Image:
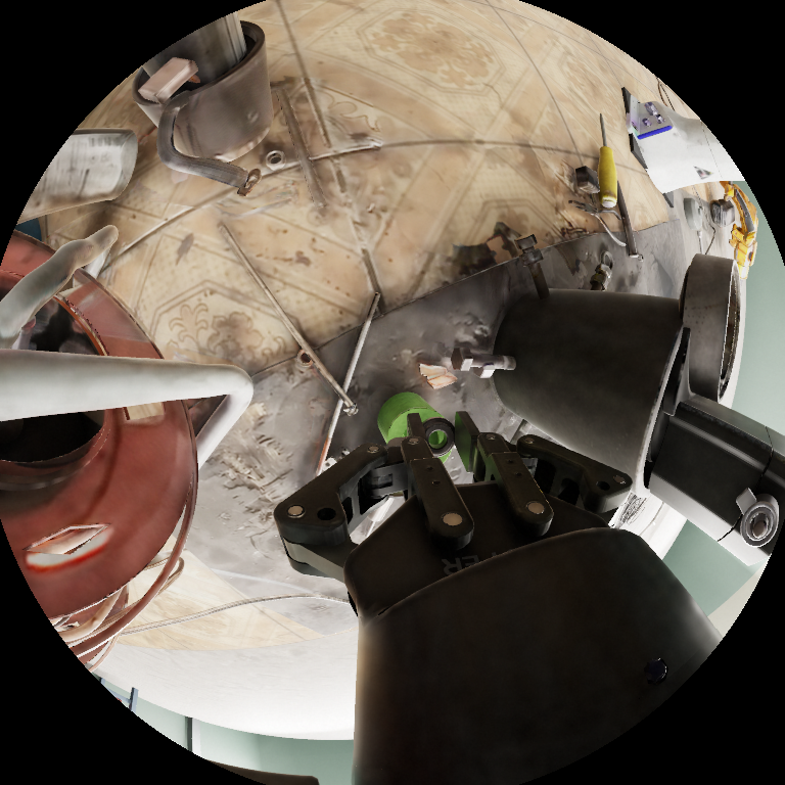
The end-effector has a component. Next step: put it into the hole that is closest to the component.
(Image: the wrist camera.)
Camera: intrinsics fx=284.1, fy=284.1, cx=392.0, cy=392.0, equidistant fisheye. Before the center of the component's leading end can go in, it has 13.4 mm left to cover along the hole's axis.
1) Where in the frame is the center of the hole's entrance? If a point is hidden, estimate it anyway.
(420, 441)
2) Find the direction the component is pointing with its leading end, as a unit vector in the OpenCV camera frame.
[-0.02, -0.07, 1.00]
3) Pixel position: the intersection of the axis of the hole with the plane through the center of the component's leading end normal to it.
(421, 445)
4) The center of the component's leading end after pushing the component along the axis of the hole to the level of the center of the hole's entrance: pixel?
(432, 432)
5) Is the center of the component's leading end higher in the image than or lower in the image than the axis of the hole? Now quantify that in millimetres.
Higher, 5.8 mm
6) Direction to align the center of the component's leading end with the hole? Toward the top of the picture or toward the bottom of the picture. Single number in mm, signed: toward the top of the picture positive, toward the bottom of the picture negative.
-5.8
